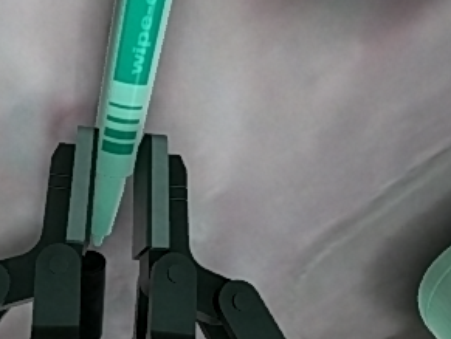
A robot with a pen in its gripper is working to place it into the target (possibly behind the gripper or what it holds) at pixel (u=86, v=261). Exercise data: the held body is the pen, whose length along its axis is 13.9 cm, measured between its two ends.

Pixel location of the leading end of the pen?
(96, 245)
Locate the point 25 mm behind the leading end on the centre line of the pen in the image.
(106, 194)
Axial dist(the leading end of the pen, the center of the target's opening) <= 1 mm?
No
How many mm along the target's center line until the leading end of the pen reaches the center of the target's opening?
6.6 mm
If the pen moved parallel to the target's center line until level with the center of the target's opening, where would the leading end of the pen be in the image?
(96, 257)
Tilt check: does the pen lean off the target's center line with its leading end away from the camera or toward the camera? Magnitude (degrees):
Away, 3 degrees
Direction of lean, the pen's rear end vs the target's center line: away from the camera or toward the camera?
Toward
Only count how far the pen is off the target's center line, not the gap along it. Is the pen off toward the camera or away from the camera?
away from the camera
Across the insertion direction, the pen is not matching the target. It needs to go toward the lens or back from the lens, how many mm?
Toward the lens, 2.5 mm.
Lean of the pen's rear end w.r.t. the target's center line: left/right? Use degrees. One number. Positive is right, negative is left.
+9
